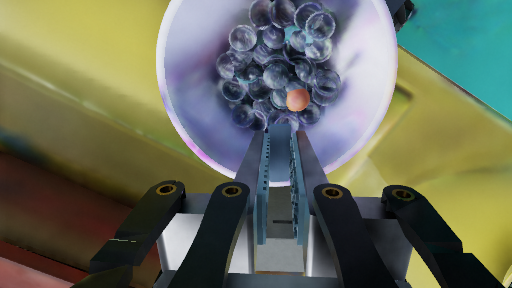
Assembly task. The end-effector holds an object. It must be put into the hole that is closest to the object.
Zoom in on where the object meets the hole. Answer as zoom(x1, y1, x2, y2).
zoom(200, 70, 390, 260)
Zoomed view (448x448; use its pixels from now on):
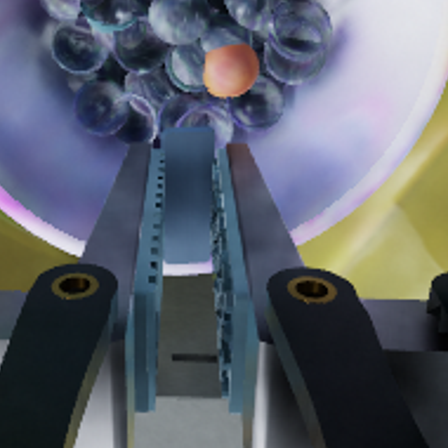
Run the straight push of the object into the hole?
No. Twist the object 6 deg clockwise, as seen from its tail end. Shift the object 3.2 mm right and 7.1 mm farther from the camera. Then guide it straight in.
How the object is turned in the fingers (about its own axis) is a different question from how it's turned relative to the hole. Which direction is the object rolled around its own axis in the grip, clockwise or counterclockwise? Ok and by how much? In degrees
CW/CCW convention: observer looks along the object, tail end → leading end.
8 deg counterclockwise
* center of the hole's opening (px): (194, 358)
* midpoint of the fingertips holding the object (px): (188, 196)
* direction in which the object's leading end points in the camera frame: [0.02, 0.91, 0.42]
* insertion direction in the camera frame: [0.00, 0.91, 0.42]
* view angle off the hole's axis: 50 deg
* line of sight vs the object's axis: 58 deg
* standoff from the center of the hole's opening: 34.5 mm
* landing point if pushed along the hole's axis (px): (181, 375)
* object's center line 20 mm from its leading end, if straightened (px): (189, 187)
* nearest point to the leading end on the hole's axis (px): (200, 248)
